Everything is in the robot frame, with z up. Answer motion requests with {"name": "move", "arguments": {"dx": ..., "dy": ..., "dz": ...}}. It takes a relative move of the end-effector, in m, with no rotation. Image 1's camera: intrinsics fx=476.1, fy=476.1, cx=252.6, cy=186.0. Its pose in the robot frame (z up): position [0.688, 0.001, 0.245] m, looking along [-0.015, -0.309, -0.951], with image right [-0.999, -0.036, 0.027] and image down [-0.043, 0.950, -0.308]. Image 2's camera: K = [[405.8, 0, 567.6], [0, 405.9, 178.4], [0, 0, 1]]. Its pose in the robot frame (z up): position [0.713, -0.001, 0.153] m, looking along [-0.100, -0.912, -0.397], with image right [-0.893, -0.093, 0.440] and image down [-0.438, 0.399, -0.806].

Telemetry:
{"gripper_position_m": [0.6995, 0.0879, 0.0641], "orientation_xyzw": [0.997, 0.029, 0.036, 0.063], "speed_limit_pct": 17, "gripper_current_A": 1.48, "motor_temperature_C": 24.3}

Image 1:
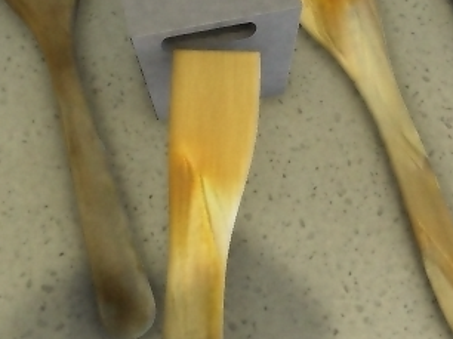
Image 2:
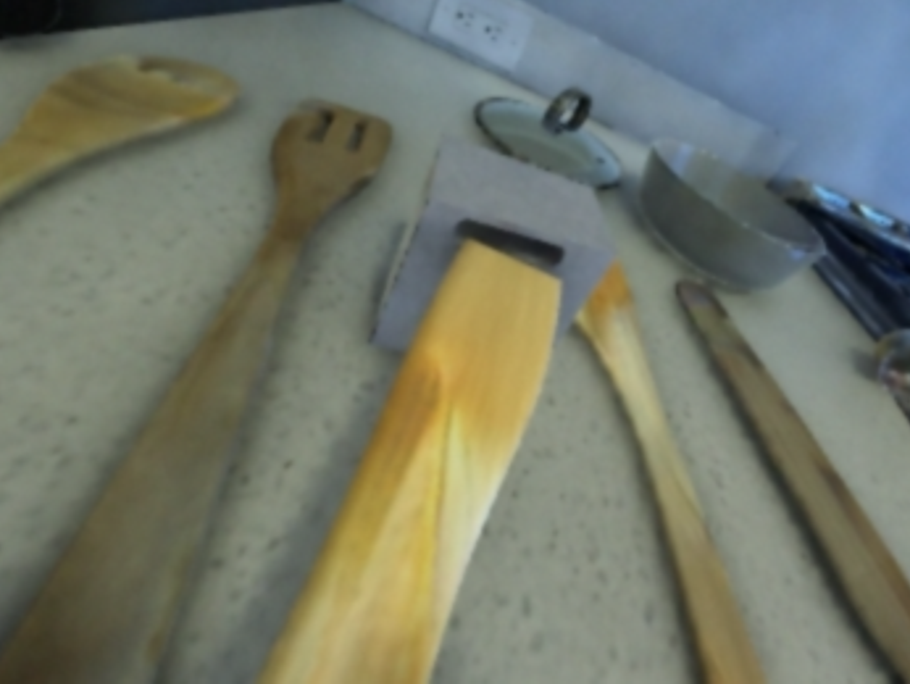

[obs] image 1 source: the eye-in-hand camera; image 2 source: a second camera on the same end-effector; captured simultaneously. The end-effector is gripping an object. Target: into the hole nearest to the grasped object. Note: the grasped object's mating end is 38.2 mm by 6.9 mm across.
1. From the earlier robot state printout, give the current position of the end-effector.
[0.6995, 0.0879, 0.0641]
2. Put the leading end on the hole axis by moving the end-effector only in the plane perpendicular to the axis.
{"name": "move", "arguments": {"dx": 0.0018, "dy": 0.0005, "dz": 0.0024}}
